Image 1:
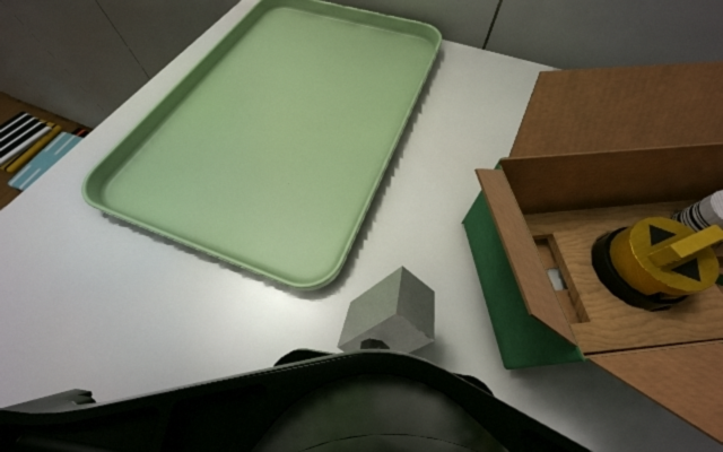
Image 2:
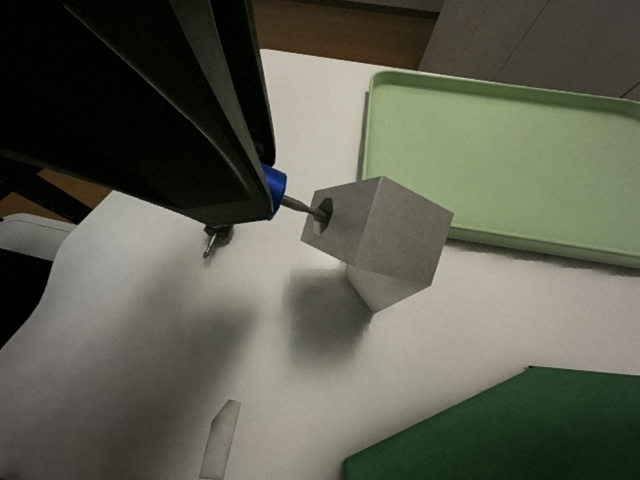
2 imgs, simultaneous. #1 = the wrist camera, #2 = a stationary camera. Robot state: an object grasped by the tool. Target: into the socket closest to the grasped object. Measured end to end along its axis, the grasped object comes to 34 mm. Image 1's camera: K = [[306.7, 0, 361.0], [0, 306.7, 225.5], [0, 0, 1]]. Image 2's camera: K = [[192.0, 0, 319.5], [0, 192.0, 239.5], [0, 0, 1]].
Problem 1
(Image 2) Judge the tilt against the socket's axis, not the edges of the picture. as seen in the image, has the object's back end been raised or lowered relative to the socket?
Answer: it's been raised.

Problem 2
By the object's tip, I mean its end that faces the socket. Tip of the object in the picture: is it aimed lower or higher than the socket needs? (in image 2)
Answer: lower

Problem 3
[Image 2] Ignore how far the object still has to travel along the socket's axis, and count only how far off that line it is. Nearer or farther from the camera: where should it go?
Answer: farther
